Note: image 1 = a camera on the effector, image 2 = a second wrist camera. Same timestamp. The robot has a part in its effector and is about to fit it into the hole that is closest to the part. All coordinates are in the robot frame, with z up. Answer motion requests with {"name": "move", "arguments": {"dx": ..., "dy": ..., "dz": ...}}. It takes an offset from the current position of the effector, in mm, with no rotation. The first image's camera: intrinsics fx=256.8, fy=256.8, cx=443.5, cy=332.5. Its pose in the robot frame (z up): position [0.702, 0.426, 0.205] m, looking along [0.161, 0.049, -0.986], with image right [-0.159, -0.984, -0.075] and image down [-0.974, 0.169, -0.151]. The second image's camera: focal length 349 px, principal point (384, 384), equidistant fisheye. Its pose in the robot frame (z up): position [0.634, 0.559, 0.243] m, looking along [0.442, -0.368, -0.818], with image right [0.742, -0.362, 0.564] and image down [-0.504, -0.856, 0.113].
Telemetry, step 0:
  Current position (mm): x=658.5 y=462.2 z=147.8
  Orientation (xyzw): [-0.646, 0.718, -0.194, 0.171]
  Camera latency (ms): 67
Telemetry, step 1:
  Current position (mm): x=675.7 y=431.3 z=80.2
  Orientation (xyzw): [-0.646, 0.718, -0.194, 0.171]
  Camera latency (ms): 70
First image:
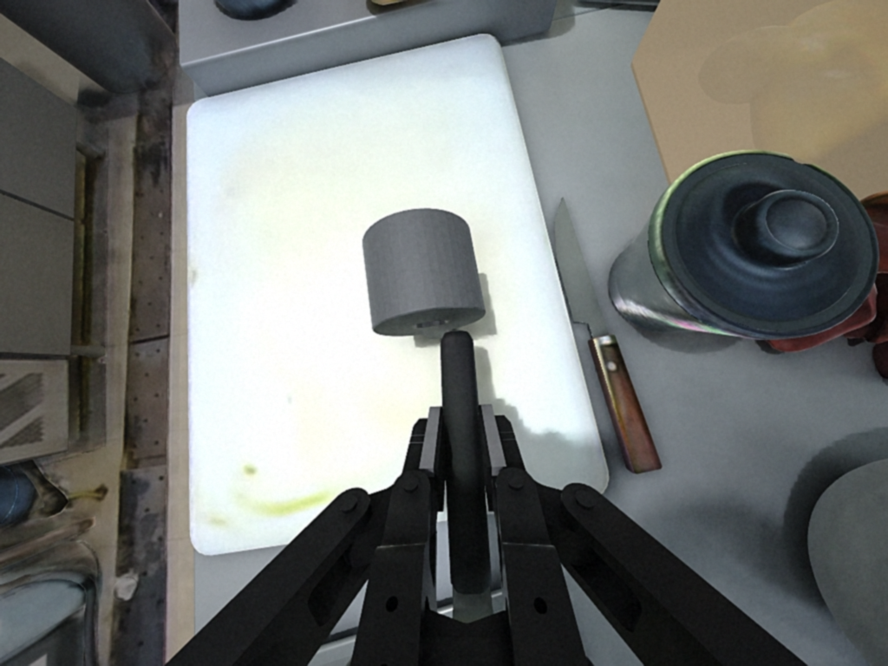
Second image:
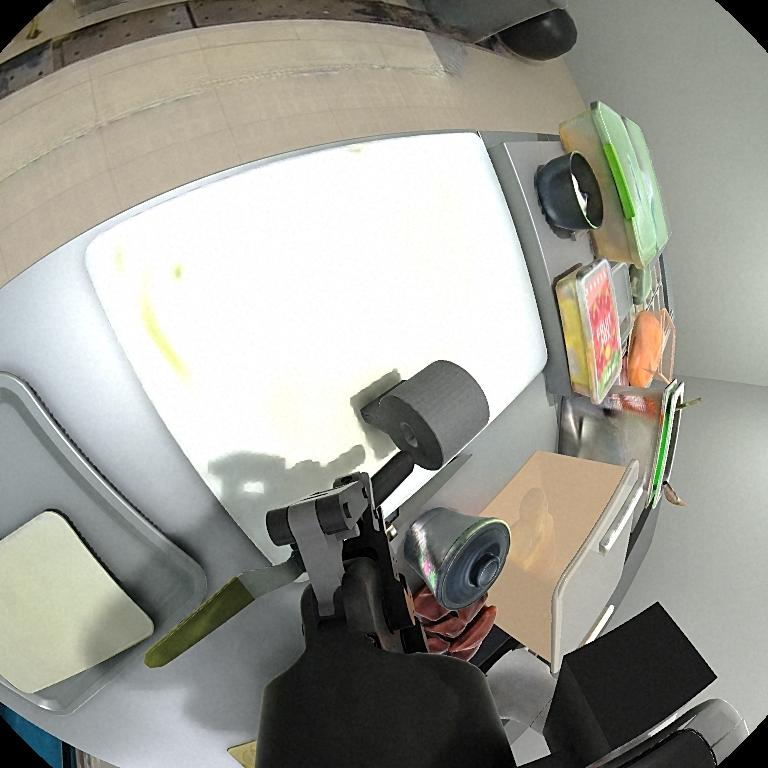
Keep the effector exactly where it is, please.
{"name": "move", "arguments": {"dx": 0.0, "dy": 0.0, "dz": 0.0}}
